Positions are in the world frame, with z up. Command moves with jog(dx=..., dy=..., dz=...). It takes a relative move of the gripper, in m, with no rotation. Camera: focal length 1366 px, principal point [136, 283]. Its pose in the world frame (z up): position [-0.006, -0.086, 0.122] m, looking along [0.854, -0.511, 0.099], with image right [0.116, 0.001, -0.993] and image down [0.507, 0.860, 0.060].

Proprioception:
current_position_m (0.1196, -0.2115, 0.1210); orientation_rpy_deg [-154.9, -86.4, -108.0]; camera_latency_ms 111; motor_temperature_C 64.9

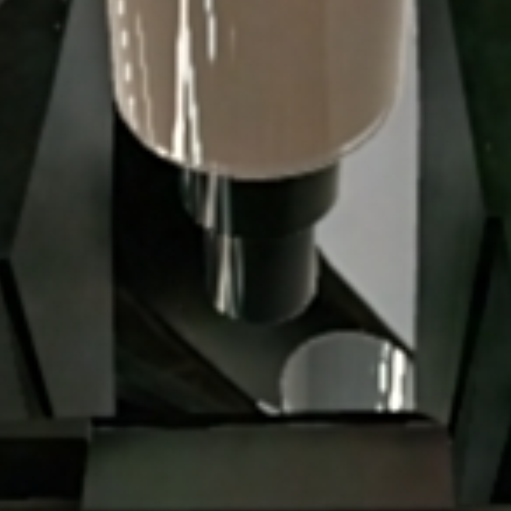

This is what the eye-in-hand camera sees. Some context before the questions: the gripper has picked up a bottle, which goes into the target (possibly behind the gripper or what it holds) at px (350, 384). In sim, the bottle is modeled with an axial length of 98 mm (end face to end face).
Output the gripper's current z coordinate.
0.1210 m
